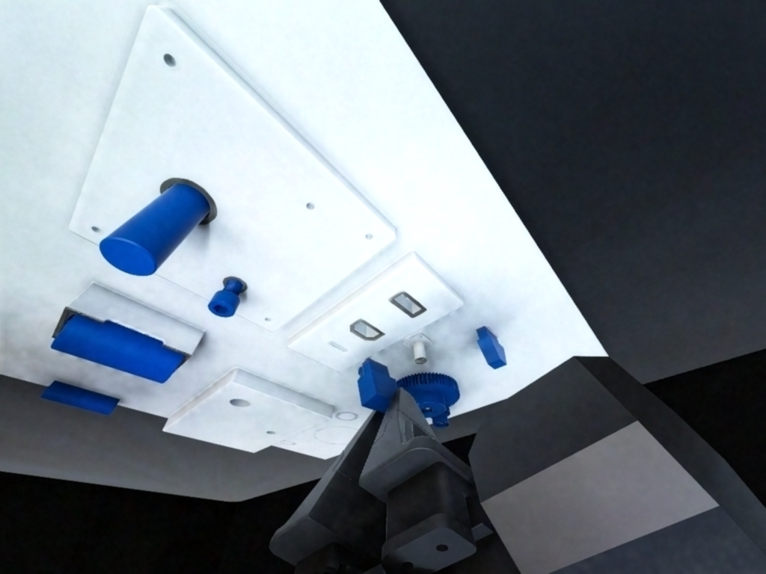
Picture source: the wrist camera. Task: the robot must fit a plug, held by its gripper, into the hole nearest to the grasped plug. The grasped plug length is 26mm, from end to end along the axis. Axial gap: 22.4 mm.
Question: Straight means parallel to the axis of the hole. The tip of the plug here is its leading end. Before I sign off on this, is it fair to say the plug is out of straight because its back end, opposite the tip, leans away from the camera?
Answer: No
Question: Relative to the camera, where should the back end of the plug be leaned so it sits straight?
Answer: Away from the camera
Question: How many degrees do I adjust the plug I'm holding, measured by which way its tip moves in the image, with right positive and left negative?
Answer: 11°
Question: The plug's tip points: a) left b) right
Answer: a
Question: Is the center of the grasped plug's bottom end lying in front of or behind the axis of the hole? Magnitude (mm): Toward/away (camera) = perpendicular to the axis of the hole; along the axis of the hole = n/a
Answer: 6.1 mm behind
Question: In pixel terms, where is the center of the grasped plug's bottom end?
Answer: (373, 366)
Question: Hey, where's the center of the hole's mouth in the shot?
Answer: (365, 331)
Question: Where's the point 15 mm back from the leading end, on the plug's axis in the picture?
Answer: (378, 386)
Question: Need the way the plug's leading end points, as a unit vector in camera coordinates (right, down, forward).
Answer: [-0.21, -0.58, 0.78]
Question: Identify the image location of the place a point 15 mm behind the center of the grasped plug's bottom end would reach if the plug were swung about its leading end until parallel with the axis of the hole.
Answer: (373, 388)
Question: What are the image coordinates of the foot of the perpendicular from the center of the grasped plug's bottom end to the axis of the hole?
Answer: (364, 360)
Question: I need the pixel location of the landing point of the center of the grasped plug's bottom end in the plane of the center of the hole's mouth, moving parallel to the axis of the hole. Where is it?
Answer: (374, 337)
